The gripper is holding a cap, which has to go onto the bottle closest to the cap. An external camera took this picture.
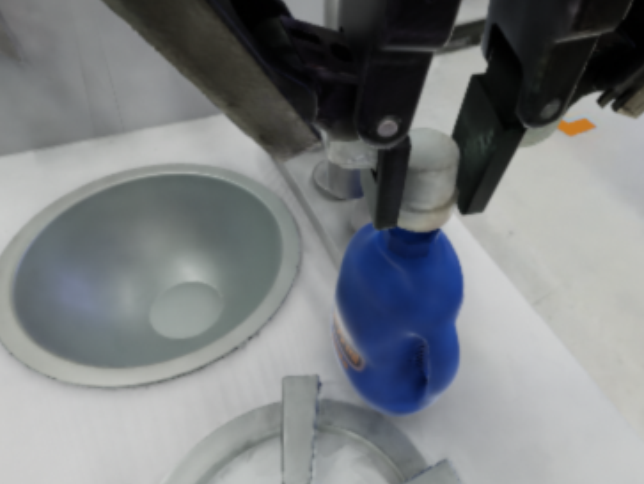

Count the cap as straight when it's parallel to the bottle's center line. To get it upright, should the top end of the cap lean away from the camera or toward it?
away
